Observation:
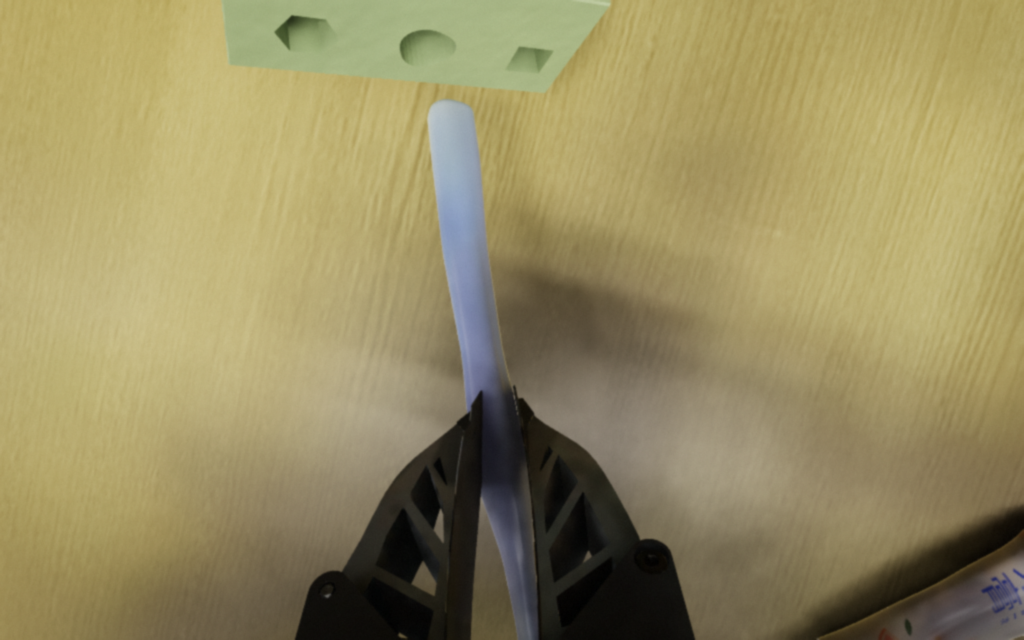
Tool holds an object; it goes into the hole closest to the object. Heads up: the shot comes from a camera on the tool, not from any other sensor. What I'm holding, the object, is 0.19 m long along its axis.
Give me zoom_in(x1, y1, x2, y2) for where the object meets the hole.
zoom_in(220, 0, 560, 340)
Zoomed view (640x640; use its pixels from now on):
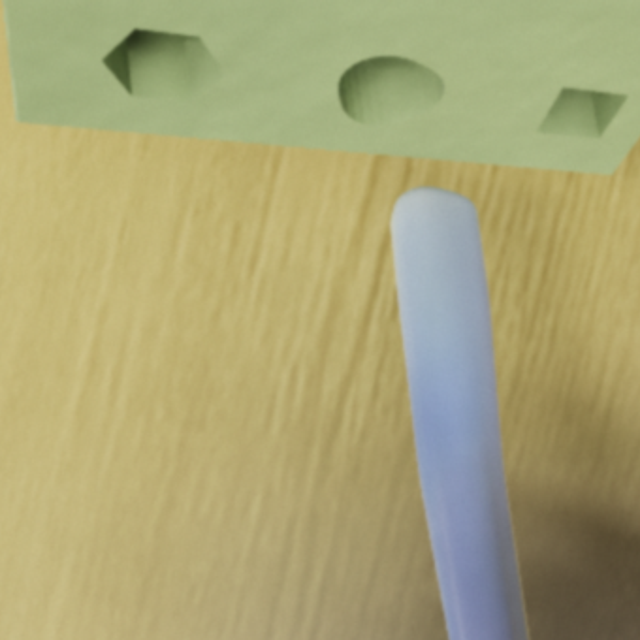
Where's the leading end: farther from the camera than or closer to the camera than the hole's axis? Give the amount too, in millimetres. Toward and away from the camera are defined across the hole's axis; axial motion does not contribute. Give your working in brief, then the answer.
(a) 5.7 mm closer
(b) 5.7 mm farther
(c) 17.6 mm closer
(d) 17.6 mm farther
Leading end at (429, 201), hole at (389, 92)
Gap along the axis ≈ 16.4 mm
Pushed straight in, it lands at (415, 111)
Its miss has a component of 22.0 px farther from the camera
Scale that way ≈ 3.88 px/mm
Offset = 22.0 / 3.88 = 5.7 mm
Answer: b
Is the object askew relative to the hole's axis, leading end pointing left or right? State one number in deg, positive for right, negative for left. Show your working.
Leading end at (429, 201)
50 mm back along its center line: (468, 495)
If it were straight, that would be at (471, 495)
The difference has a component of 2.8 px left
At about 6.47 px/mm, that's 2.8 / 6.47 = 0.4 mm
Its back end leans asin(0.4 / 50) = 0° that way
Answer: 0
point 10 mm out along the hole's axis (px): (397, 148)
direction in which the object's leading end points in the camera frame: [-0.14, -0.97, 0.18]
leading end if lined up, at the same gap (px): (402, 185)
